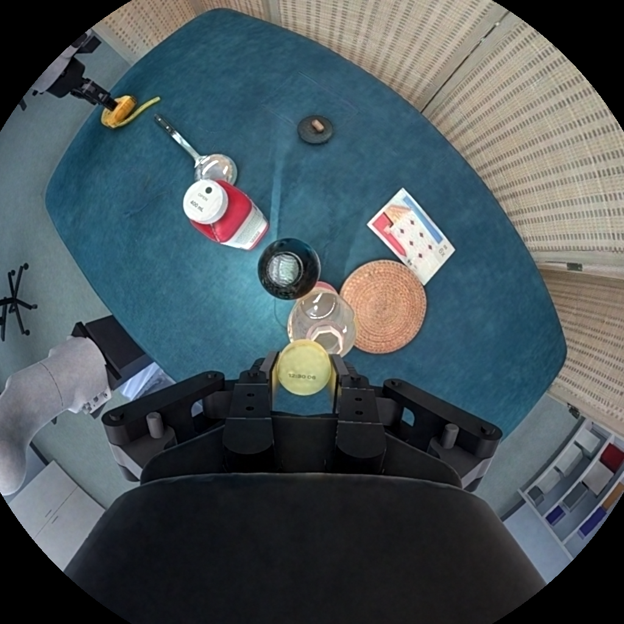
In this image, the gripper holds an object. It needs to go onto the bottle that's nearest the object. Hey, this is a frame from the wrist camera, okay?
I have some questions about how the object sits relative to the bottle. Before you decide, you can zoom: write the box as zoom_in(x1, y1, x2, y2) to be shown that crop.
zoom_in(220, 290, 340, 410)
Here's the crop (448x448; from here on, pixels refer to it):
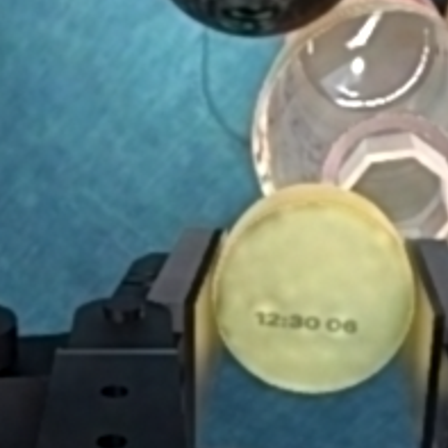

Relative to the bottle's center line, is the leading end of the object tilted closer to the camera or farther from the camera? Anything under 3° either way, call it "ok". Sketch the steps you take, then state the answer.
Leading end at (314, 273)
10 mm back along its center line: (314, 288)
If it were straight, that would be at (312, 297)
The difference has a component of 8.9 px closer to the camera
At about 5.88 px/mm, that's 8.9 / 5.88 = 1.5 mm
Its tail end leans asin(1.5 / 10) = 9° that way, so its leading end points farther from the camera
Answer: Farther

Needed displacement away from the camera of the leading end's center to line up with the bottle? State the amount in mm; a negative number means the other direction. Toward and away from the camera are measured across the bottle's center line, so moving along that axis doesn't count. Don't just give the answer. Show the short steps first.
Leading end at (314, 273), bottle at (398, 207)
Gap along the axis ≈ 36.4 mm
Pushed straight on, it lands at (317, 203)
Its miss has a component of 10.3 px closer to the camera
Scale that way ≈ 4.67 px/mm
Offset = 10.3 / 4.67 = 2.2 mm
Answer: 2.2
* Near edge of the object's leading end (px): (305, 183)
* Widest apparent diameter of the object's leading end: 183 px
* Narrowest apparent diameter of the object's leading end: 175 px
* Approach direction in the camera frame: [-0.01, -0.19, 0.98]
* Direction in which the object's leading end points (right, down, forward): [-0.03, -0.04, 1.00]
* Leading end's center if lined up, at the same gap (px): (413, 276)
